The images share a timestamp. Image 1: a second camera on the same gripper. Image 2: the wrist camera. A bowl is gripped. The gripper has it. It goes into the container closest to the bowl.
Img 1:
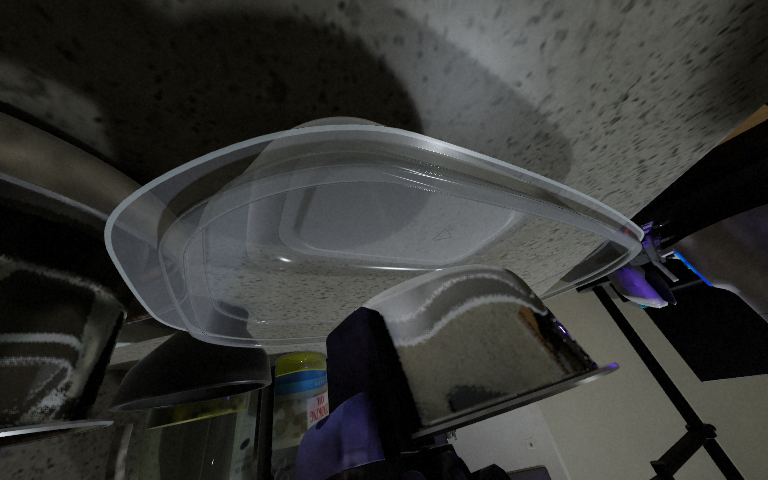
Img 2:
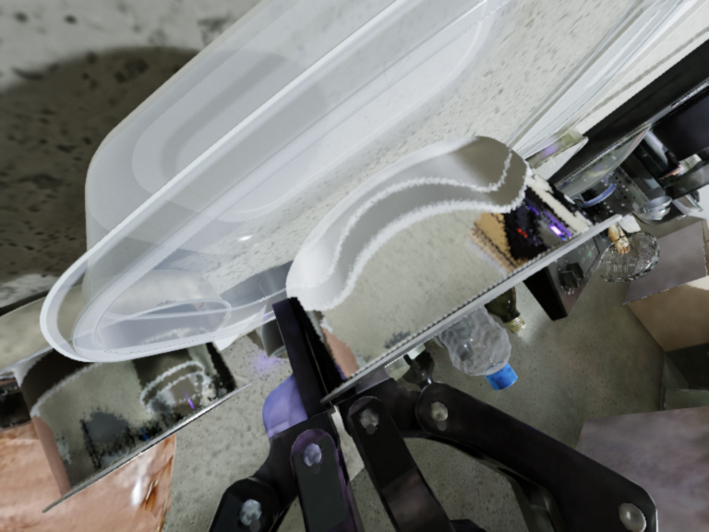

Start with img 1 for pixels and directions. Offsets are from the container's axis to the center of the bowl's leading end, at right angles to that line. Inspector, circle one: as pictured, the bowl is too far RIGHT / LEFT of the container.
Left
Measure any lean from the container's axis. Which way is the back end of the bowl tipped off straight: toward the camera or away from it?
The back end is tipped toward the camera.
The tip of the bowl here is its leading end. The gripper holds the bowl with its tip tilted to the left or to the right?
The tip is tilted to the left.
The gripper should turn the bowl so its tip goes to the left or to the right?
So the tip goes to the right.
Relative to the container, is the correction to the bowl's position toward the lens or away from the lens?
Away from the lens
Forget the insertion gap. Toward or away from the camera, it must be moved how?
Away from the camera
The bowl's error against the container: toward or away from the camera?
Toward
